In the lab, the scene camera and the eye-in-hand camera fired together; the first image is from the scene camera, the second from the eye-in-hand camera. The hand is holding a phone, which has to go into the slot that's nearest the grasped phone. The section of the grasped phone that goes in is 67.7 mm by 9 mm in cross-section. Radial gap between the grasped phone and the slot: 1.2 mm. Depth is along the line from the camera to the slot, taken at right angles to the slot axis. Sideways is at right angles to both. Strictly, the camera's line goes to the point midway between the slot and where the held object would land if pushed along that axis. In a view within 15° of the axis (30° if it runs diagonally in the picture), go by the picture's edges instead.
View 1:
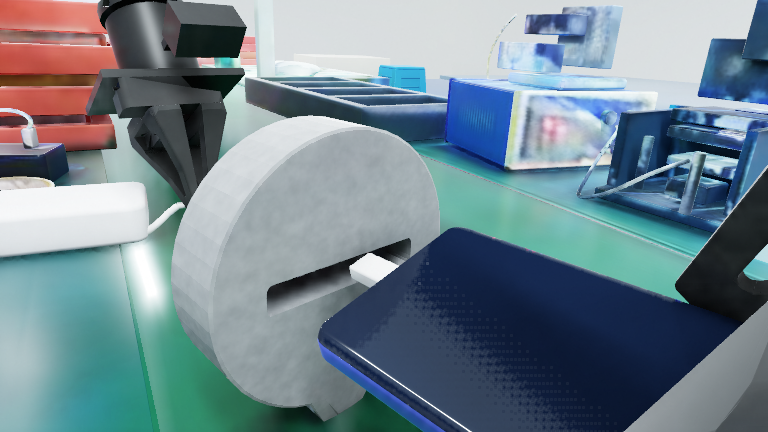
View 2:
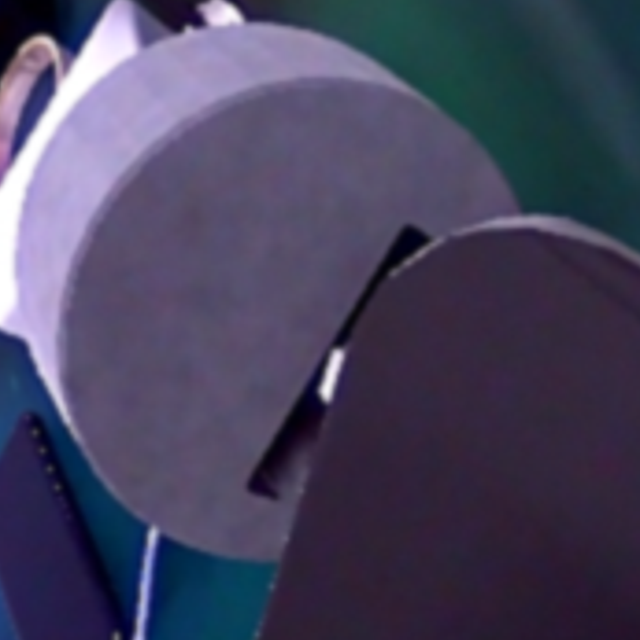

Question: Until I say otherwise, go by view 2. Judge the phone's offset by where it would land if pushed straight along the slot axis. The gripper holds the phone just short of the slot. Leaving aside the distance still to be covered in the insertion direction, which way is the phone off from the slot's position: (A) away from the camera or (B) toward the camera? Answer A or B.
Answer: B

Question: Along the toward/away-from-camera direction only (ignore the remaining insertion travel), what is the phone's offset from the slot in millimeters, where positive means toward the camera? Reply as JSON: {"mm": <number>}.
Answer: {"mm": 4.9}

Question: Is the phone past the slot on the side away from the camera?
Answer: No

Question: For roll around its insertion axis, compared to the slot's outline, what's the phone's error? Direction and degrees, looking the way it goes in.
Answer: Counterclockwise 15°

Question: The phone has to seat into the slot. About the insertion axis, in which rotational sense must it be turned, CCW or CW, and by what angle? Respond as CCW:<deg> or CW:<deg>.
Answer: CW:15

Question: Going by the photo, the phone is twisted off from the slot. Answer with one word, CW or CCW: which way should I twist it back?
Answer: CW
